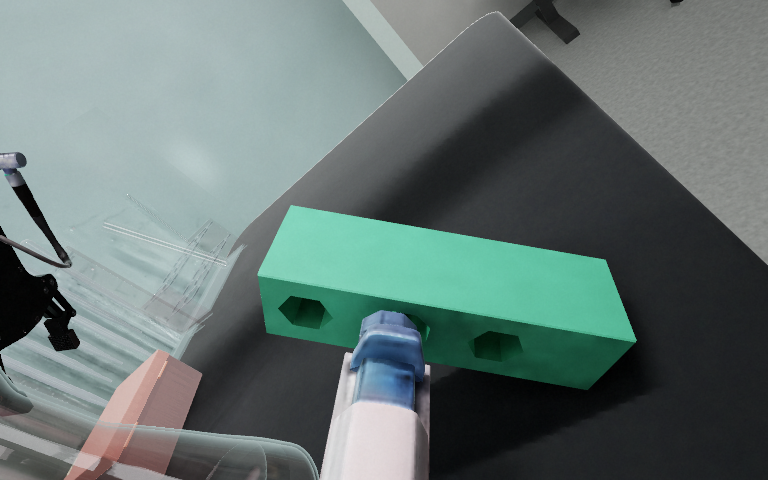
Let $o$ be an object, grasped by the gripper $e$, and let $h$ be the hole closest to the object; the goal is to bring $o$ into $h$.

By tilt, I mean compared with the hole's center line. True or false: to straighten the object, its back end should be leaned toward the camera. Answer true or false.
false

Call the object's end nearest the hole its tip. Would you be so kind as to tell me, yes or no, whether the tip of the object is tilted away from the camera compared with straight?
Yes

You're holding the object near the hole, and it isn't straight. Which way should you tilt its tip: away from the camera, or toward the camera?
toward

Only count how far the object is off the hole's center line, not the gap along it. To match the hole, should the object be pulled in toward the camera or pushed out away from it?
Pushed out

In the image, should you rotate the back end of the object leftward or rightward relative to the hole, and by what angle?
Leftward, 2°

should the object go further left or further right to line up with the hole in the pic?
further right

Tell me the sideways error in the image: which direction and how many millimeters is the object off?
Left, 3.7 mm

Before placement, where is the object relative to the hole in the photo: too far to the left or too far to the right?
It's too far to the left.
